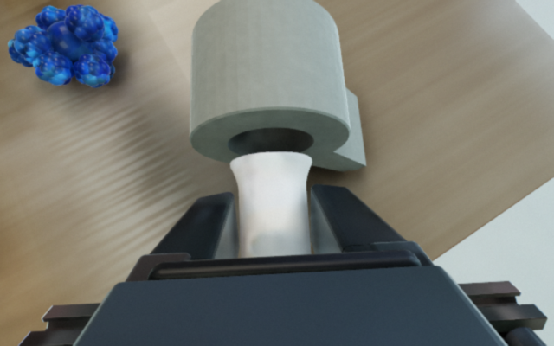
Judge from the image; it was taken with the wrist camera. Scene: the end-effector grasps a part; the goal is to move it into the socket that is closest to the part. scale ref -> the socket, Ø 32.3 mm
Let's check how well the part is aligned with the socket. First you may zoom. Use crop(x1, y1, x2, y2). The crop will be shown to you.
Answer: crop(160, 70, 380, 290)
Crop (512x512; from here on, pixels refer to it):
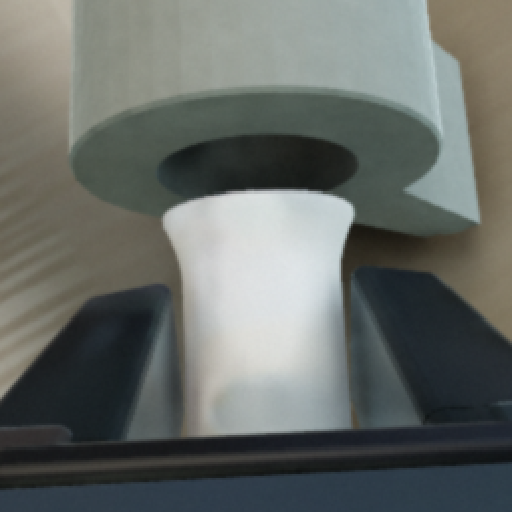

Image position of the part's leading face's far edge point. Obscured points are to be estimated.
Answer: (259,232)

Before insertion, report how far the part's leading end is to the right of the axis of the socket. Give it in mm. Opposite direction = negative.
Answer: -0.3

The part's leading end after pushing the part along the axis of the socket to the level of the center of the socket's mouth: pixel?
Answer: (256,170)

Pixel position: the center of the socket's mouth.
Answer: (257,174)

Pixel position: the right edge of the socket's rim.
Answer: (357,169)

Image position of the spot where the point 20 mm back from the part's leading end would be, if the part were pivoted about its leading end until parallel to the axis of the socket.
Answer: (265,342)

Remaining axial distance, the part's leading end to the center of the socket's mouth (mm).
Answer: 7.2 mm

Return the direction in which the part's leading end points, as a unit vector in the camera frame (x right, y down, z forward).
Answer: [-0.05, -0.98, 0.18]

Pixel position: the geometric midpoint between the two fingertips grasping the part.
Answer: (266,362)

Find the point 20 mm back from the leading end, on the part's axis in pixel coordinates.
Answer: (265,343)

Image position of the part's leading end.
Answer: (258,213)

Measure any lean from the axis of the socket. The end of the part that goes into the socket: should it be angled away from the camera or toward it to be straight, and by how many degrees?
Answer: Away from the camera, 4°

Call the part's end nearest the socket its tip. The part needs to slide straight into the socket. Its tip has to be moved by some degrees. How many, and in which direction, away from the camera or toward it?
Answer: 4 degrees, away from the camera.
